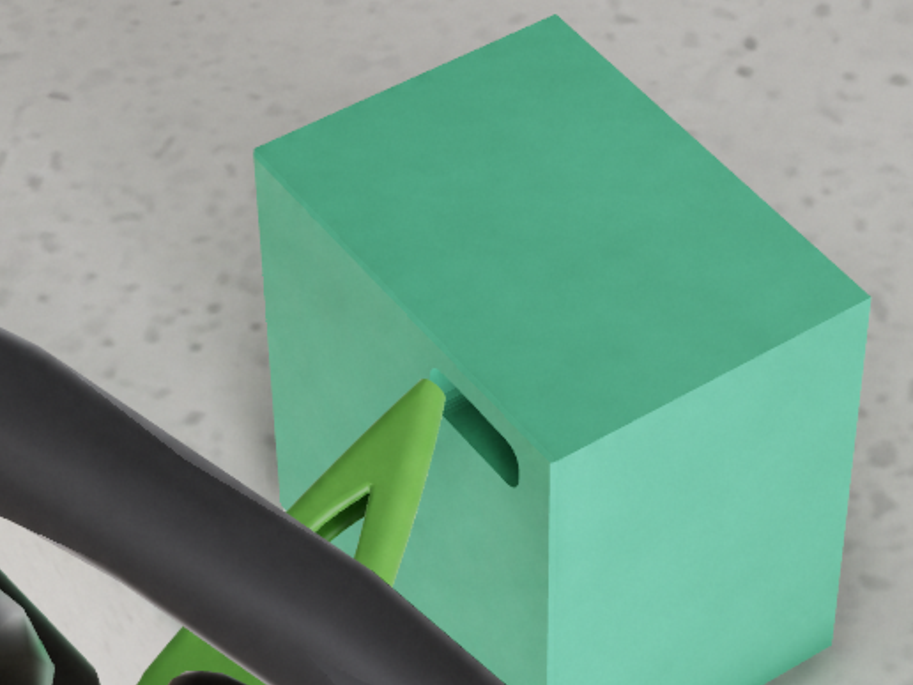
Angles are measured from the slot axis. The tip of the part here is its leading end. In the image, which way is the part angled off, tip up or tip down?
Tip up

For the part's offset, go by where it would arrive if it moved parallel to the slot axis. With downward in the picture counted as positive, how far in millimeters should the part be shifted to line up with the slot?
+5.1 mm

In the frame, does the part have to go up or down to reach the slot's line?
It has to go down in the frame.

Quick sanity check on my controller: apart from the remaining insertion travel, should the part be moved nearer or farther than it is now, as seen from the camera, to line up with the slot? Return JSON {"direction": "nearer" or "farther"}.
{"direction": "farther"}
